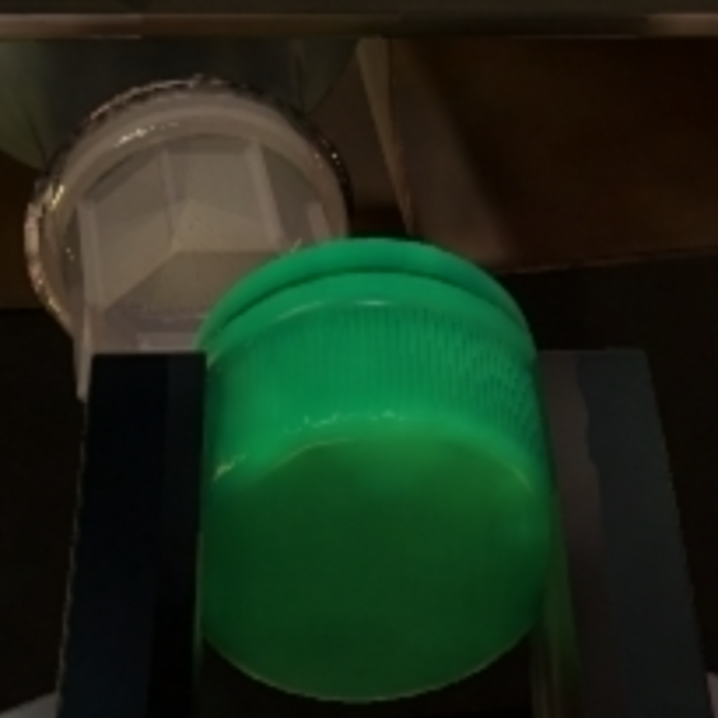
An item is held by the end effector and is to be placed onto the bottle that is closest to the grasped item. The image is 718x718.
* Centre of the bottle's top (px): (215, 347)
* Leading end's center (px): (361, 376)
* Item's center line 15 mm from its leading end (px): (373, 534)
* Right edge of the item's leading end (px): (534, 345)
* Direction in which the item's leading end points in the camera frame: [-0.12, -0.45, 0.88]
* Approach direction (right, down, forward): [-0.25, -0.36, 0.90]
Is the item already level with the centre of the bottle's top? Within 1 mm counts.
No
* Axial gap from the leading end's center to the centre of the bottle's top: 9 mm
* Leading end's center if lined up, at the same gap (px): (229, 422)
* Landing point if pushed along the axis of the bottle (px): (341, 305)
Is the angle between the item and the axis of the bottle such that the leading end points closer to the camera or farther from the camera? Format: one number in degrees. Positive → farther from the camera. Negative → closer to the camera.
-4
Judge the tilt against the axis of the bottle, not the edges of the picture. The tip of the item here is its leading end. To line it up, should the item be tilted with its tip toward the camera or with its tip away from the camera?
Tilt it 4° with its tip away from the camera.
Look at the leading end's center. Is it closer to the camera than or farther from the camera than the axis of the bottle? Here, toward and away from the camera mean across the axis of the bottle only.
Closer
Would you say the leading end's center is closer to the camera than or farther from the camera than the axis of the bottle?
Closer
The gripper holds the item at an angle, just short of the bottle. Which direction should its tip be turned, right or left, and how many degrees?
Left, 8 degrees
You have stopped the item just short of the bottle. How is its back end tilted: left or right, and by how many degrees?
Left, 8°
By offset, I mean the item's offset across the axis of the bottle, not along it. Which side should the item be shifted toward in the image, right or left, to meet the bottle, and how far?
Left, 10 mm
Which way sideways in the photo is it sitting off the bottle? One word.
right
